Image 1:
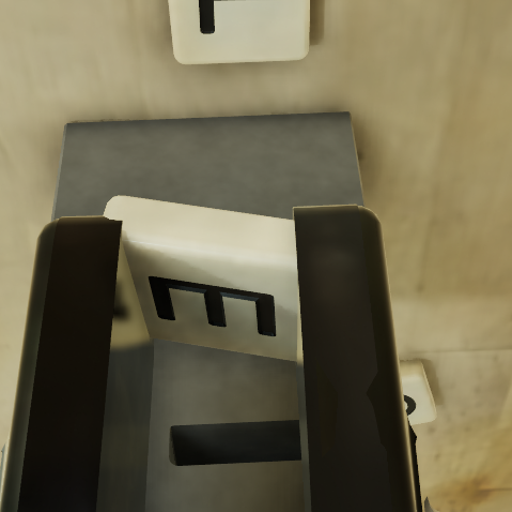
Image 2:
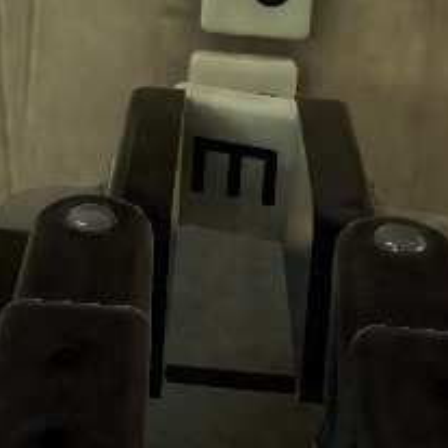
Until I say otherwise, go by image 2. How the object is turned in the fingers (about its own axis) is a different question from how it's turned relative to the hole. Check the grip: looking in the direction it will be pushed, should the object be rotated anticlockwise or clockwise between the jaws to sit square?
It should be rotated anticlockwise between the jaws.

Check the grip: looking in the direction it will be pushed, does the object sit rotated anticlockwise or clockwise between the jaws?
It sits rotated clockwise between the jaws.

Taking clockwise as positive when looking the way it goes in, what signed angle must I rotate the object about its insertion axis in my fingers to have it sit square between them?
-12°

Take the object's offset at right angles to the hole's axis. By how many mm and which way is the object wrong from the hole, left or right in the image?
2.8 mm left

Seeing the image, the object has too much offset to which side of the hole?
The left

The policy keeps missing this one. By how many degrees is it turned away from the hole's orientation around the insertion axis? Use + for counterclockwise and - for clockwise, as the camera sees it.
-13°

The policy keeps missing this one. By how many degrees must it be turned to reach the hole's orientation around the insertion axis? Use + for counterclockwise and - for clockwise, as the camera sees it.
13°

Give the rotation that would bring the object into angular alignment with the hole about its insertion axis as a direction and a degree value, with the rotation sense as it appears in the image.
anticlockwise 13 deg

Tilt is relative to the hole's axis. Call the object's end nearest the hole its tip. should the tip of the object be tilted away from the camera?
no

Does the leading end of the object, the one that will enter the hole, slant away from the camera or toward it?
away
